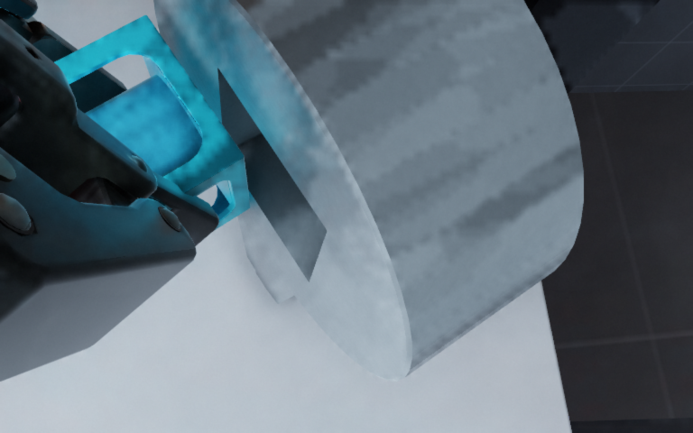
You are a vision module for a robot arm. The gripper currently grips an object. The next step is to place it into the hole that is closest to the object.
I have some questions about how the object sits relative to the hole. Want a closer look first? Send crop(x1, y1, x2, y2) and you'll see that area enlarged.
crop(0, 0, 430, 430)
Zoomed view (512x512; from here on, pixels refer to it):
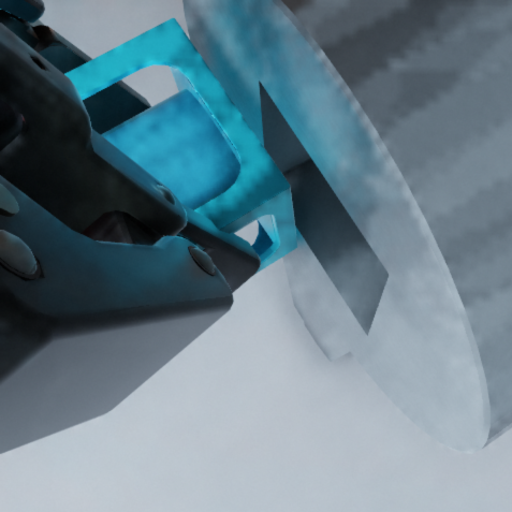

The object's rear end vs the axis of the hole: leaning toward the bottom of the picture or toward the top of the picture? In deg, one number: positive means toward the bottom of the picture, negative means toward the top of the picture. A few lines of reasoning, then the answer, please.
Leading end at (242, 143)
10 mm back along its center line: (205, 165)
If it were straight, that would be at (204, 162)
The difference has a component of 2.3 px toward the bottom of the picture
At about 4.45 px/mm, that's 2.3 / 4.45 = 0.5 mm
Its rear end leans asin(0.5 / 10) = 3° that way, so its leading end points toward the top of the picture
=> 3

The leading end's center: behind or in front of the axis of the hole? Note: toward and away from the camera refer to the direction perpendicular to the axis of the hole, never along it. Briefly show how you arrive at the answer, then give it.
Leading end at (242, 143), hole at (318, 221)
Gap along the axis ≈ 2.8 mm
Pushed straight in, it lands at (253, 138)
Its miss has a component of 17.2 px away from the viewer
Scale that way ≈ 0.95 px/mm
Offset = 17.2 / 0.95 = 18.1 mm
=> behind

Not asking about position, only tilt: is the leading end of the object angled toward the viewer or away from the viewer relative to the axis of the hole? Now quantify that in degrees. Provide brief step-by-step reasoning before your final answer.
If it were straight, the object would be seen about 79° from end-on
It's seen about 82° from end-on
Its rear end leans 82 - 79 = 3° away from the viewer, so its leading end points toward the viewer
=> toward, 3°

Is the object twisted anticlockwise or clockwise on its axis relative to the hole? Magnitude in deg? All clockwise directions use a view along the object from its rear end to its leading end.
clockwise, 3°

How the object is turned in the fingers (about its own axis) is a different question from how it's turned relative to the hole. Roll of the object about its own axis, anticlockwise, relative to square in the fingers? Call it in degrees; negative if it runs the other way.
-12

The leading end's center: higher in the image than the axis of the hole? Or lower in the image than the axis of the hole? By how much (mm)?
higher, 23.2 mm

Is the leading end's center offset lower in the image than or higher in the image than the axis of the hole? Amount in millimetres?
higher, 23.2 mm

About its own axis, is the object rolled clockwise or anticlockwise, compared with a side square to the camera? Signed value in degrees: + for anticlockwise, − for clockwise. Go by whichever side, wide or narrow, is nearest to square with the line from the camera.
23

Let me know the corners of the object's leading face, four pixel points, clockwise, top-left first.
(173, 15), (290, 183), (298, 247), (206, 113)

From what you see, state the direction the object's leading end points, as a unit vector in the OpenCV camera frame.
[0.81, -0.53, 0.24]

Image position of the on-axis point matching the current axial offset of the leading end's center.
(307, 227)
